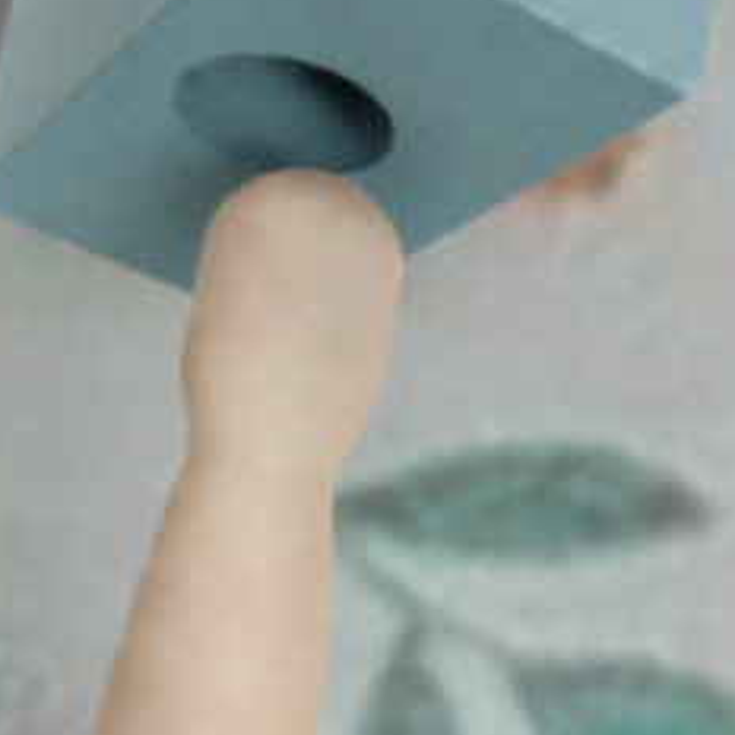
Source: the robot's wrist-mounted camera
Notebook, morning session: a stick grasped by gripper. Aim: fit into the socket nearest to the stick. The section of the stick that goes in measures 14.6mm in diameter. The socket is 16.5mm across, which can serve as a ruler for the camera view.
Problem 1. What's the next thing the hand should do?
Tilt the stick's back end 3 deg nearer to the camera, pivoting on its leading end. Shift the stick 3.5 mm to the left and 2.3 mm nearer to the camera. Then guide it straight in.
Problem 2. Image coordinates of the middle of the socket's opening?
(283, 118)
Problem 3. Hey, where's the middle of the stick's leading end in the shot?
(319, 179)
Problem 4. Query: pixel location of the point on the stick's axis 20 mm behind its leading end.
(267, 434)
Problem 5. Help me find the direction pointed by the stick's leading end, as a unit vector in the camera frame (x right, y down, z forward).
[0.19, -0.96, 0.18]
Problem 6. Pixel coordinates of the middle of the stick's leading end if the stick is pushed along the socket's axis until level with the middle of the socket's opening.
(326, 144)
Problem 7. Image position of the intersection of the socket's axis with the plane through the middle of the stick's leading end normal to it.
(275, 154)
